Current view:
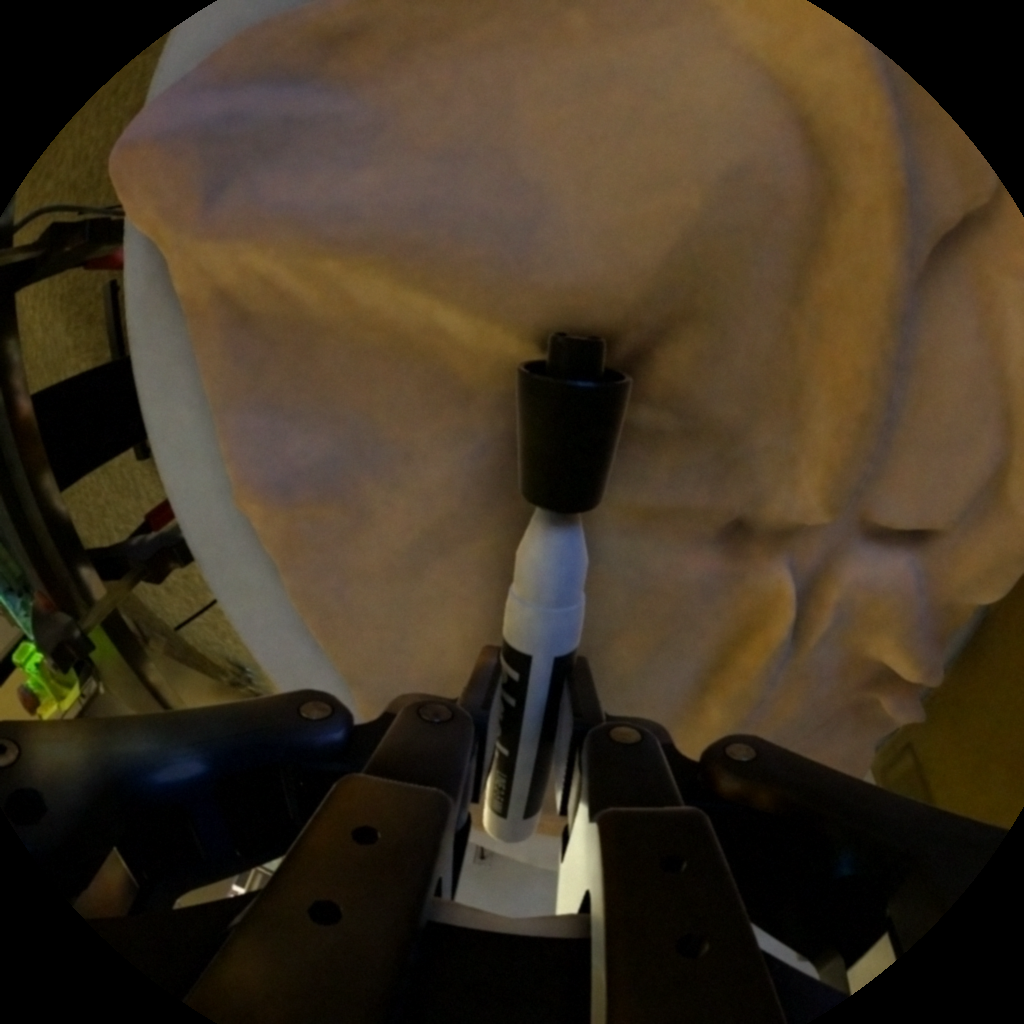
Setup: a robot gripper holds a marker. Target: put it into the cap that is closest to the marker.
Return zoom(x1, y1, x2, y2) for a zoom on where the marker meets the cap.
zoom(390, 430, 680, 720)
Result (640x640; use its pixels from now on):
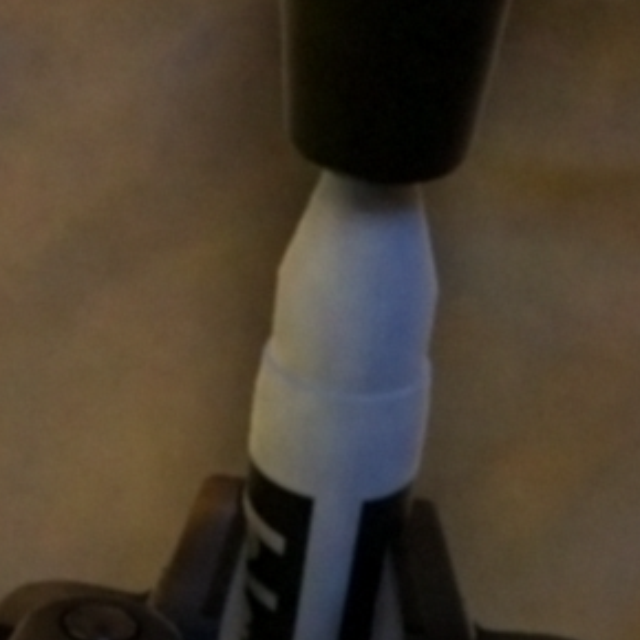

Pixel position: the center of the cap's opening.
(378, 137)

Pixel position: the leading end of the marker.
(372, 172)

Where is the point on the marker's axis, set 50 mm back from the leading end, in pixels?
(310, 607)

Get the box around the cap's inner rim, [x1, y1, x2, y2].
[292, 99, 463, 182]

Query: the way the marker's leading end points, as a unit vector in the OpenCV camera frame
[0.09, -0.96, -0.28]

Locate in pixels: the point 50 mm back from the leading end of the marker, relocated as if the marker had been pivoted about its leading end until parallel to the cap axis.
(322, 528)

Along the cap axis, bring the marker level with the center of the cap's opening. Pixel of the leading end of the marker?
(376, 137)

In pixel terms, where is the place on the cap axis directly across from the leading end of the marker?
(373, 172)

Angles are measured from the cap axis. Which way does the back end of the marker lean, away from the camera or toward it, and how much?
Toward the camera, 15 degrees.

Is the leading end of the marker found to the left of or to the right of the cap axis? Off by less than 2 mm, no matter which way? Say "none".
none

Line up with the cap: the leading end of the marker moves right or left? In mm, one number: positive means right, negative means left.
0.2
